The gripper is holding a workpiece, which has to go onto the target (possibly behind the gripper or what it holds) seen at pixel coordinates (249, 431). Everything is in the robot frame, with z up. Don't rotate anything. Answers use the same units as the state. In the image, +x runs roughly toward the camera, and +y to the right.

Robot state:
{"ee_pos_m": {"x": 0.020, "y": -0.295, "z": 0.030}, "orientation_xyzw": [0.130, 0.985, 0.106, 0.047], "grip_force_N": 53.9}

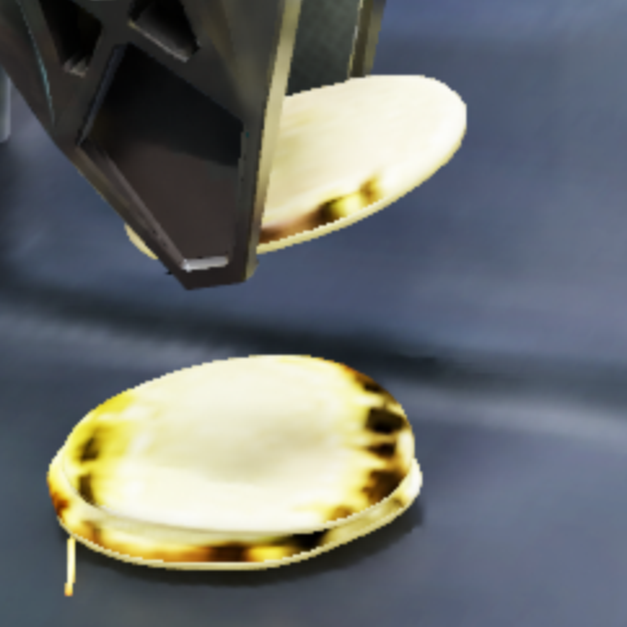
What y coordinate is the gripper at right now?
-0.295
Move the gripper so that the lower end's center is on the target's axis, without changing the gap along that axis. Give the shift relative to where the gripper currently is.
{"x": -0.001, "y": -0.006, "z": 0.000}
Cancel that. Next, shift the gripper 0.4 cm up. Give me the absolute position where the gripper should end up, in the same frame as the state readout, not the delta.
{"x": 0.020, "y": -0.295, "z": 0.034}
